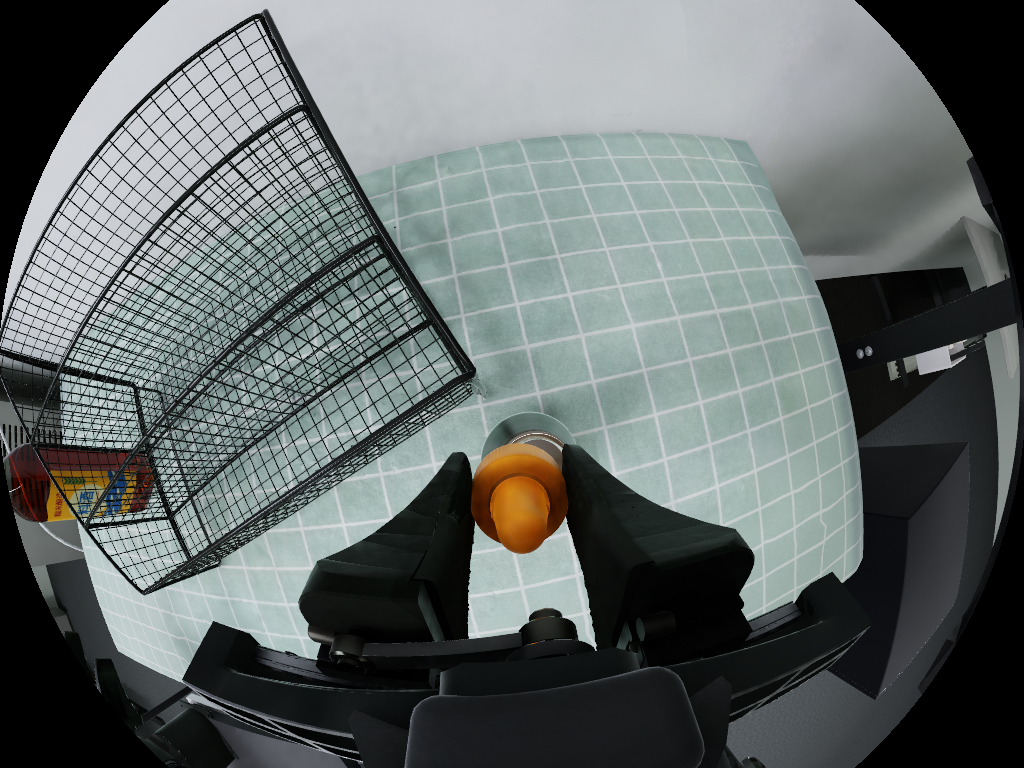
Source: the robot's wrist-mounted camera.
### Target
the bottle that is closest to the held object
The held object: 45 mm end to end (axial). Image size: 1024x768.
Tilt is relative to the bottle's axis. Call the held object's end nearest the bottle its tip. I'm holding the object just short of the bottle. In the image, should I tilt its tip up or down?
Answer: Down

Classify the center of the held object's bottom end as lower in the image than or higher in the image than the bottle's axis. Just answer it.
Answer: Lower

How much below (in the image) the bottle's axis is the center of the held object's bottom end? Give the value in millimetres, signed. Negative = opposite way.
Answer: 4.2

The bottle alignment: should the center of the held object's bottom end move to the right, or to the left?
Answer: Right

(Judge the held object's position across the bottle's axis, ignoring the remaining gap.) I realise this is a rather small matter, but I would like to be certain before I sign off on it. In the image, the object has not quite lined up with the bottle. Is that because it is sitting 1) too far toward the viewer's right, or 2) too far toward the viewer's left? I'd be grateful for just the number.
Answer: 2
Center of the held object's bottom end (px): (518, 487)
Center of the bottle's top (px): (536, 469)
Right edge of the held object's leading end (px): (563, 486)
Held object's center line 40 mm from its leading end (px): (522, 531)
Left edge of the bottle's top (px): (505, 469)
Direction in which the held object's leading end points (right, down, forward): [-0.01, 0.02, 1.00]

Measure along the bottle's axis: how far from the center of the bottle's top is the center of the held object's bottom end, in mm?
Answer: Unclear when looking along the axis: roughly 20 to 36 mm. A side view would help.
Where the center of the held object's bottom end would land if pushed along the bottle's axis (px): (517, 479)
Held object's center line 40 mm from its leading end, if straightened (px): (521, 510)
